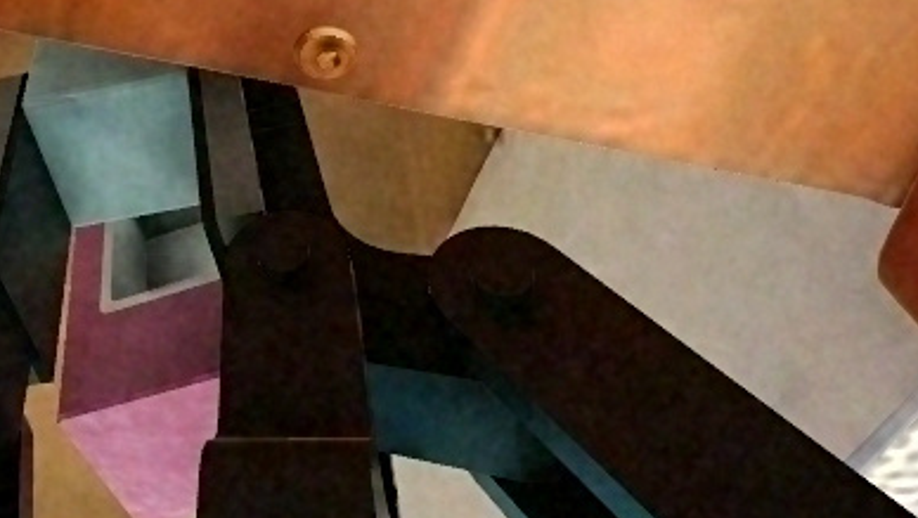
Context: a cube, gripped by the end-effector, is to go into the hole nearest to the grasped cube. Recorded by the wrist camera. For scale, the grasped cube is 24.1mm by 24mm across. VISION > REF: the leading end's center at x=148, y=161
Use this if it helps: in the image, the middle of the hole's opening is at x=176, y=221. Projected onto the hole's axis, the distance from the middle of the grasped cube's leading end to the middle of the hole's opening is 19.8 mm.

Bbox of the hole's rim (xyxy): [110, 149, 252, 302]
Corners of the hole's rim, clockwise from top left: x=114, y=190, x=235, y=149, x=252, y=259, x=110, y=302
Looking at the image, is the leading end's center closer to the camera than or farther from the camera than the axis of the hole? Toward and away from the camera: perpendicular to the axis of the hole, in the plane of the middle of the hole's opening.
Closer
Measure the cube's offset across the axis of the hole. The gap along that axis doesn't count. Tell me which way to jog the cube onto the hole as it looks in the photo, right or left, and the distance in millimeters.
Left, 1.2 millimeters
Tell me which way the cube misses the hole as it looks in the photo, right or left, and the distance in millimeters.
Right, 1.2 millimeters
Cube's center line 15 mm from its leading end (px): x=122, y=87
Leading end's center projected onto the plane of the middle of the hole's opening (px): x=197, y=243
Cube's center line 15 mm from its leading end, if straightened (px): x=107, y=92
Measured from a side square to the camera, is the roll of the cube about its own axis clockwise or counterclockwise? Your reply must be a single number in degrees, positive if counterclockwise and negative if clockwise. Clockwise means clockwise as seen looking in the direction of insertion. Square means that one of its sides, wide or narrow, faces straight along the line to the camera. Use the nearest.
-13
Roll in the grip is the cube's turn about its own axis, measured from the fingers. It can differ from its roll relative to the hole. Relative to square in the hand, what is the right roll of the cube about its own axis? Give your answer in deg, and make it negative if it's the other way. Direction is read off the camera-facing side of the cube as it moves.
0
